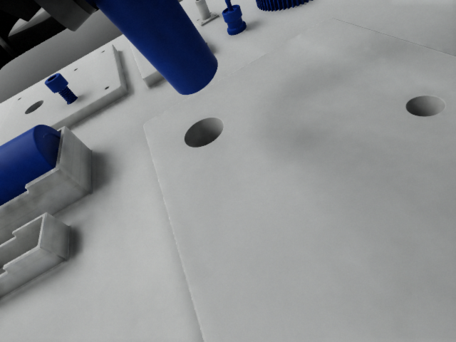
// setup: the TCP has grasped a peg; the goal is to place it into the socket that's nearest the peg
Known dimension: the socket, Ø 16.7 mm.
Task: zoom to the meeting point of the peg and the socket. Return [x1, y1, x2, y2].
[120, 0, 380, 260]
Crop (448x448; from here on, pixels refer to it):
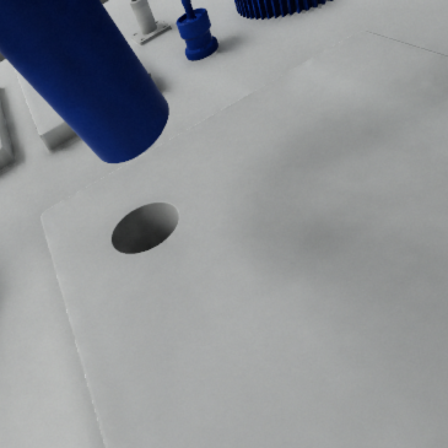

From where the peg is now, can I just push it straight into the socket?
Not yet. Swing the peg's top 11 degrees right and 9 degrees farther from the camera, pivoting on its bottom. Shift the peg 7.1 mm left and 6.6 mm farther from the camera. Then push it straight in.
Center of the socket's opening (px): [144, 226]
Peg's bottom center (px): [132, 129]
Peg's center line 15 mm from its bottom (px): [80, 64]
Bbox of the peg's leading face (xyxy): [97, 95, 170, 165]
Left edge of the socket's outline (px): [112, 243]
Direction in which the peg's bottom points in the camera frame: [0.46, 0.41, 0.79]
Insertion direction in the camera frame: [0.35, 0.62, 0.70]

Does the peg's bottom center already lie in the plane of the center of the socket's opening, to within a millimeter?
No
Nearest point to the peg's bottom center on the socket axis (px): [92, 134]
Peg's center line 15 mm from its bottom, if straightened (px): [92, 48]
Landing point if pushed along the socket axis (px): [180, 227]
